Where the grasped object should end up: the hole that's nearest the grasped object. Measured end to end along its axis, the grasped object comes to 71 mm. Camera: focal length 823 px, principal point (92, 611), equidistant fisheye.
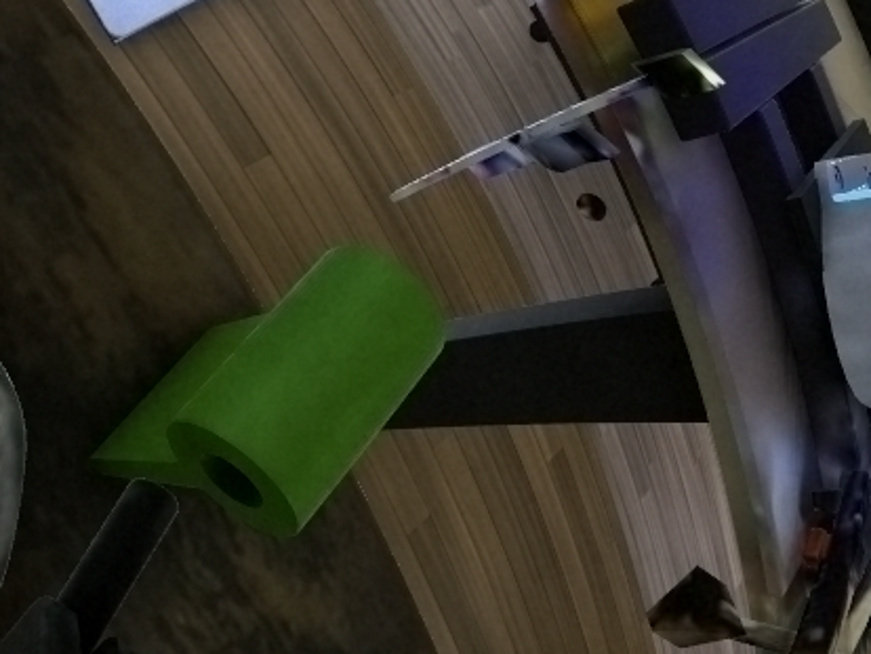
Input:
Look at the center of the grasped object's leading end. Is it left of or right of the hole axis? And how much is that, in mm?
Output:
left, 9.0 mm
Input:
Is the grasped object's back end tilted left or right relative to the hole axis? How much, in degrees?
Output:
right, 9 degrees
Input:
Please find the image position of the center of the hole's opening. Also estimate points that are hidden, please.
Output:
(230, 481)
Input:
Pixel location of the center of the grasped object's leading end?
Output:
(158, 489)
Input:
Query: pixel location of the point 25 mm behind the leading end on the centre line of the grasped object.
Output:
(84, 607)
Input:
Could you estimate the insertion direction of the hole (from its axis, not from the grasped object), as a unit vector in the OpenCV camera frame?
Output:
[0.65, -0.75, 0.10]
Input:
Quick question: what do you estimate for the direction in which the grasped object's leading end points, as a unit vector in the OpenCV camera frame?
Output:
[0.53, -0.85, 0.07]
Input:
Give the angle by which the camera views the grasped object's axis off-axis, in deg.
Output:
76 degrees
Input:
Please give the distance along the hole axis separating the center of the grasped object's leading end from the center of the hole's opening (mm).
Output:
11.2 mm
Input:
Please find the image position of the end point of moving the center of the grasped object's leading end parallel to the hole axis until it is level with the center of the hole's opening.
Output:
(197, 445)
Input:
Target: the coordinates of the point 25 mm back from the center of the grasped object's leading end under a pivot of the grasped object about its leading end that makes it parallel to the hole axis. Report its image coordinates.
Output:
(66, 594)
